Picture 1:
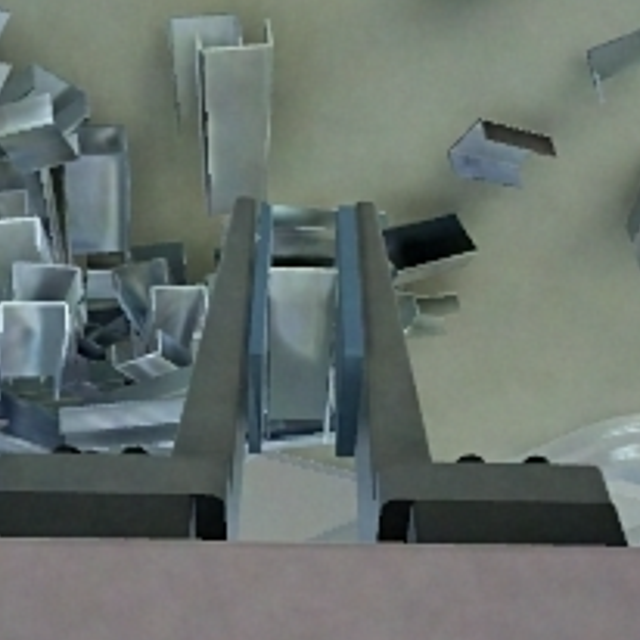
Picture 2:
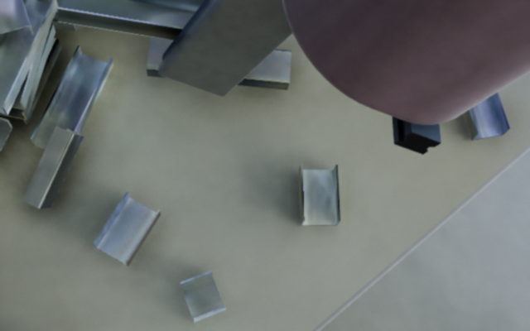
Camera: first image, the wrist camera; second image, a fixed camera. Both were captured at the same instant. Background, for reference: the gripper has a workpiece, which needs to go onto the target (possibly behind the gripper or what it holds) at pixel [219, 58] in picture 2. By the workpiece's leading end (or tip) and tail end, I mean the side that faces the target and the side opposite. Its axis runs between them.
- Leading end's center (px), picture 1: (300,350)
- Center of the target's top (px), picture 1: (236,140)
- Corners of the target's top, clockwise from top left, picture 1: (196,51), (274,45), (268,211), (206,217)
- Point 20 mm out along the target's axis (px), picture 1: (250,229)
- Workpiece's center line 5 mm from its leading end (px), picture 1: (299,372)
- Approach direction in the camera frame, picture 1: [-0.18, -0.86, 0.48]
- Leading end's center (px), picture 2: (149,20)
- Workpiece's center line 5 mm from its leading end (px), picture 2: (151,9)
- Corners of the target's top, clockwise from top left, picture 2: (150,34), (292,49), (290,82), (145,68)
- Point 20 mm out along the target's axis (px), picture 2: (222,29)
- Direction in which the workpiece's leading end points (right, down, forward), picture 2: [-0.22, 0.48, 0.85]
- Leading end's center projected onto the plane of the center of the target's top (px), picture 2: (154,72)
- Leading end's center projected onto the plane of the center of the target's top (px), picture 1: (275,202)

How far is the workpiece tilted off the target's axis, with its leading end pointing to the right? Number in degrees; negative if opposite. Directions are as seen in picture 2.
-8

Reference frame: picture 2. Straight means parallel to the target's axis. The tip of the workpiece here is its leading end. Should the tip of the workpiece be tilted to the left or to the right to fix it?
The tip should be tilted to the right.

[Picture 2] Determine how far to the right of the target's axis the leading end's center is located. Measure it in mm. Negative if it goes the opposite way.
-22.0

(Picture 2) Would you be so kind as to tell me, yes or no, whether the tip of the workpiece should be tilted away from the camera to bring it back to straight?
Yes

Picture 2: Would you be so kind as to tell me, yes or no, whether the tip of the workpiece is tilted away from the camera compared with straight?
No

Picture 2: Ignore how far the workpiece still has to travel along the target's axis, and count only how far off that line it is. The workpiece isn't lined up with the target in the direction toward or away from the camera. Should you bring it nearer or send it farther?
Farther

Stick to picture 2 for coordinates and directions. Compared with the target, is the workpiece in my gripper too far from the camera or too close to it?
It's too close to the camera.

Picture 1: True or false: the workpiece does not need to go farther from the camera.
True

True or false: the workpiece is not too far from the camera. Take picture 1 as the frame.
False
